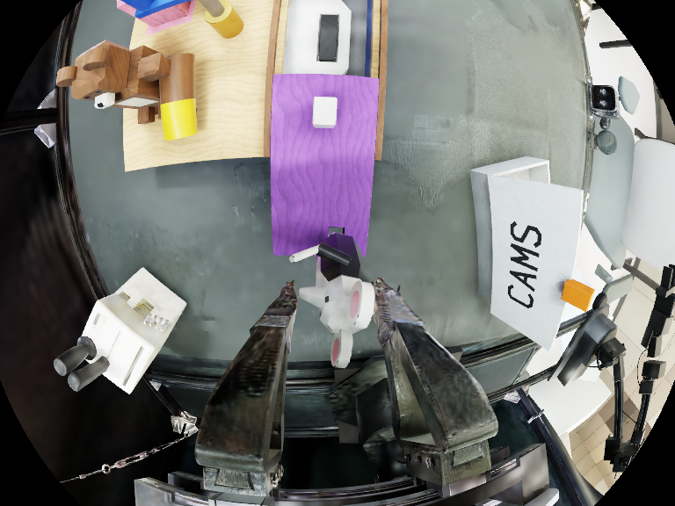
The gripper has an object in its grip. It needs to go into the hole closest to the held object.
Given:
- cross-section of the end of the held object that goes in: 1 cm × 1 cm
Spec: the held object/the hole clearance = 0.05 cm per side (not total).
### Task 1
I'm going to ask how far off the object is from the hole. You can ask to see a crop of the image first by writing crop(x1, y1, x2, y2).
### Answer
crop(290, 180, 390, 280)
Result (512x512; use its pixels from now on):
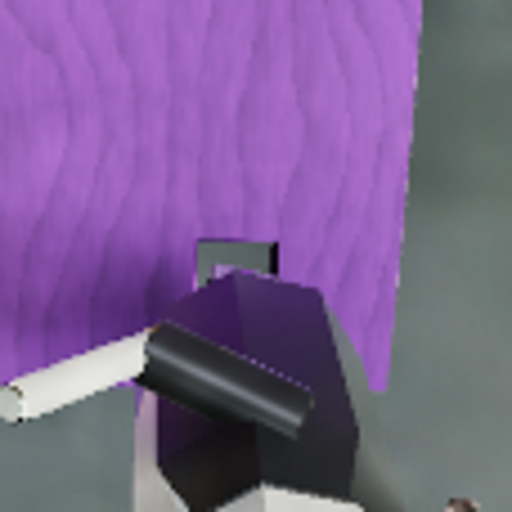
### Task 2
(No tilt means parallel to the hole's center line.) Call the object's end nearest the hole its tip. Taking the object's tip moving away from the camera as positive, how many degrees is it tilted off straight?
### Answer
-4°
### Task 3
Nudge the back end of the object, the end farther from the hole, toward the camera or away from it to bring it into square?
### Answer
Toward the camera
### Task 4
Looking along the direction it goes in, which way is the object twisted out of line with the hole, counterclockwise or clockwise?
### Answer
It's twisted 12° clockwise out of line.
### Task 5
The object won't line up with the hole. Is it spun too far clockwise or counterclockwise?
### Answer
It's spun 12° too far clockwise.
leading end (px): [237, 291]
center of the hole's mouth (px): [235, 279]
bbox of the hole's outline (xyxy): [194, 240, 276, 317]
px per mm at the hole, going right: 6.8
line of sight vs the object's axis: 25 degrees
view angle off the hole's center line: 20 degrees
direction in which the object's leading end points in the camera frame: [-0.06, -0.47, 0.88]
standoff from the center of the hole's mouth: 9.2 mm
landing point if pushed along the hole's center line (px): [233, 269]
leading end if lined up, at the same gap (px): [239, 301]
